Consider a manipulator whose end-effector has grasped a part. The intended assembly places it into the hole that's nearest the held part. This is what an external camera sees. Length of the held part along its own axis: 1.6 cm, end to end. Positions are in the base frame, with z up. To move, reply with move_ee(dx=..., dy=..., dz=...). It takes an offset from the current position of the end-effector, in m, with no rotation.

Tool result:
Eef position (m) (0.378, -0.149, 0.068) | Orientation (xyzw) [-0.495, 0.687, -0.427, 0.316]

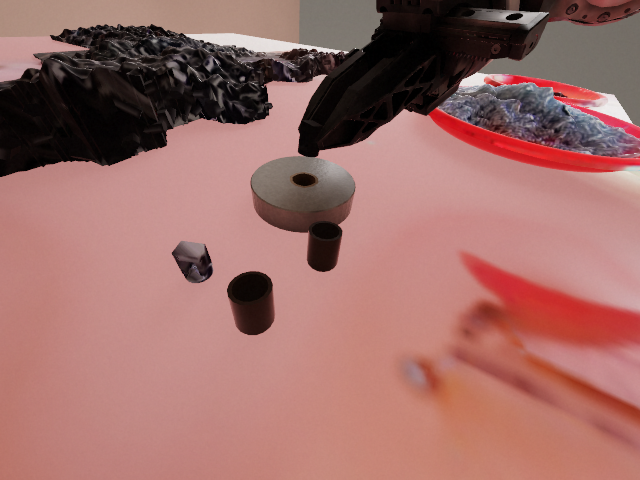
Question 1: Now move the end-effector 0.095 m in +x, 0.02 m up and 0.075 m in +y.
move_ee(dx=0.095, dy=0.075, dz=0.020)
